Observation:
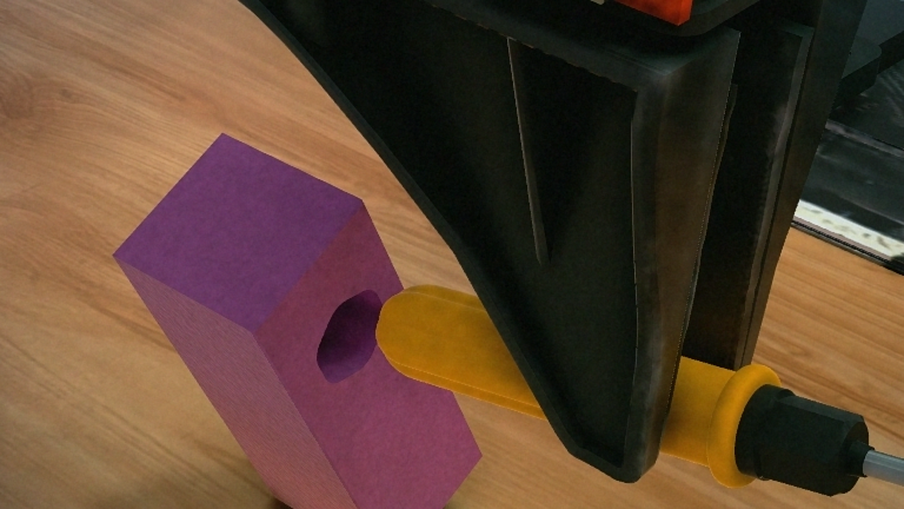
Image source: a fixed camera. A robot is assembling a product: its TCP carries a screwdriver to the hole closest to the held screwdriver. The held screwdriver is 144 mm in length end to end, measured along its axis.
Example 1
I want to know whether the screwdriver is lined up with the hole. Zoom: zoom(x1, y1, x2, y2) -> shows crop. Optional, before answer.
zoom(230, 130, 550, 450)
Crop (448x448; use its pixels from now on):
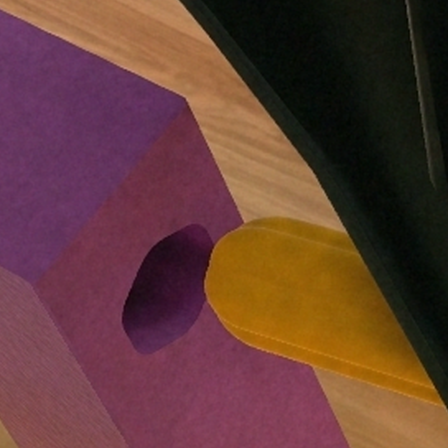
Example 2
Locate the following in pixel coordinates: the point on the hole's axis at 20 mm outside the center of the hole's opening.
[286, 350]
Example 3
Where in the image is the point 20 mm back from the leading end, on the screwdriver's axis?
[348, 304]
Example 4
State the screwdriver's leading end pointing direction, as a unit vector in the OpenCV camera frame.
[-0.80, -0.21, 0.57]
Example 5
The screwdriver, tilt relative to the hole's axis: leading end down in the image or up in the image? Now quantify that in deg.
down, 9°
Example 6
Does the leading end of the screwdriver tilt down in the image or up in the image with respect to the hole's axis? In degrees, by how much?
down, 9°
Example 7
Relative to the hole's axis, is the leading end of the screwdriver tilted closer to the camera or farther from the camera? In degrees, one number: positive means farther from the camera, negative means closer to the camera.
5
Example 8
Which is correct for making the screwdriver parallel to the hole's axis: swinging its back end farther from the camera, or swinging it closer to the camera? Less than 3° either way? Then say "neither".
farther
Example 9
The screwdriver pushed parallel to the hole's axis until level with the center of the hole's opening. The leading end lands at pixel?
[150, 230]
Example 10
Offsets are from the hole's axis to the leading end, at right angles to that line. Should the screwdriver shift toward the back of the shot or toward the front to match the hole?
Toward the back
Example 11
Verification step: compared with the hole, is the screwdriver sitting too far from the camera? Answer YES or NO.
NO
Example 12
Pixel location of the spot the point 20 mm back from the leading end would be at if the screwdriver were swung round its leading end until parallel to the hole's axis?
[344, 331]
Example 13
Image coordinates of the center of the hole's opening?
[171, 289]
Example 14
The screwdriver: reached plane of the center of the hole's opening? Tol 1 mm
no
